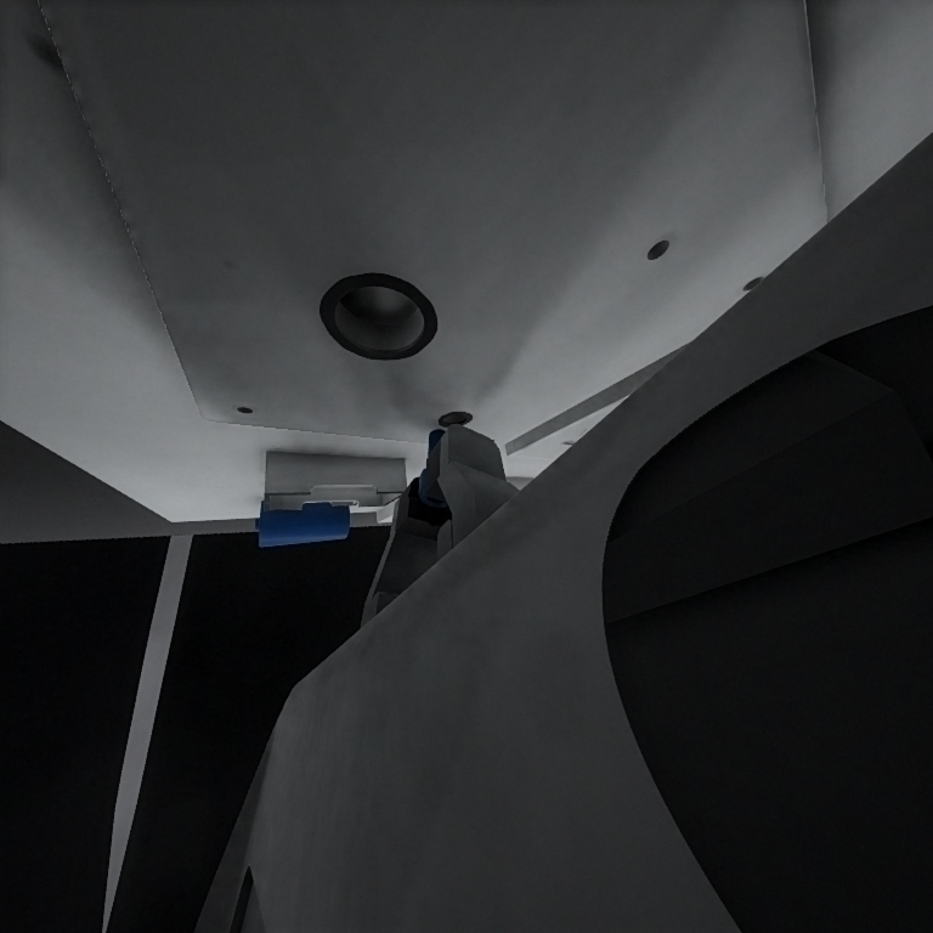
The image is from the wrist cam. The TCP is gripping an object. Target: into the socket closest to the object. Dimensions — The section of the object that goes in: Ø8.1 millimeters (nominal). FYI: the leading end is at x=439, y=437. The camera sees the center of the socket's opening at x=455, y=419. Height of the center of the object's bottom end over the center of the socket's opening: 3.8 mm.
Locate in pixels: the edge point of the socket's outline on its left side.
x=443, y=421

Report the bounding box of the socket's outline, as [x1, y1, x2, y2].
[443, 414, 466, 425]

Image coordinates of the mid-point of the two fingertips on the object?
x=442, y=468

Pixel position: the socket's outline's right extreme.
x=467, y=418

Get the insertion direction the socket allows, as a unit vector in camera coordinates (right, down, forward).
[-0.15, -0.95, 0.27]

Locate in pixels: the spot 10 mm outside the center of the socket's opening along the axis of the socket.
x=459, y=445

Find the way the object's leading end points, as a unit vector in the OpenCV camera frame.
[-0.06, -0.72, 0.69]

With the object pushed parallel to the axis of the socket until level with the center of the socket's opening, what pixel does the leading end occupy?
x=438, y=428

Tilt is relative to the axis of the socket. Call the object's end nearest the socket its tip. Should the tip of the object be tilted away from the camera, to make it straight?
No

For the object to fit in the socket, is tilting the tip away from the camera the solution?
No

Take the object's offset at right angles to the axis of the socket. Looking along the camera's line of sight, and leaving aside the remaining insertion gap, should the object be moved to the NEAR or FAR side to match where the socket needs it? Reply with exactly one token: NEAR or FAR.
NEAR

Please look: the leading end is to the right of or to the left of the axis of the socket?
Left

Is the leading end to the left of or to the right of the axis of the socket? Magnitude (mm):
7 mm left
